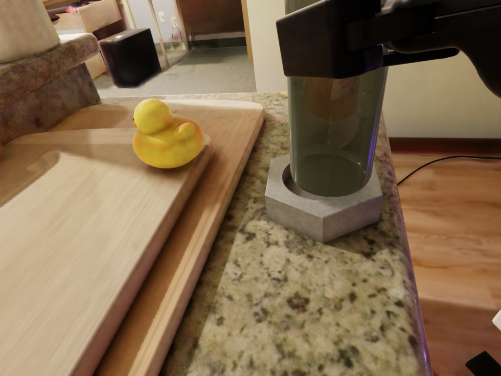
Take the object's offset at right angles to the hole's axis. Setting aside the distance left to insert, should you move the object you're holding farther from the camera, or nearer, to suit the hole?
Farther
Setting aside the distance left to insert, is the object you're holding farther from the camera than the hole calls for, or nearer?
Nearer
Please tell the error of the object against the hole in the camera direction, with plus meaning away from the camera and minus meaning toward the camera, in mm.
-6.7 mm
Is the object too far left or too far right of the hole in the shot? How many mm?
Right, 7.5 mm
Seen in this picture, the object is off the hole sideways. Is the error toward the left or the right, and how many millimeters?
Toward the right, 7.5 mm
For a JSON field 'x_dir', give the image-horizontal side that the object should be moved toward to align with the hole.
left
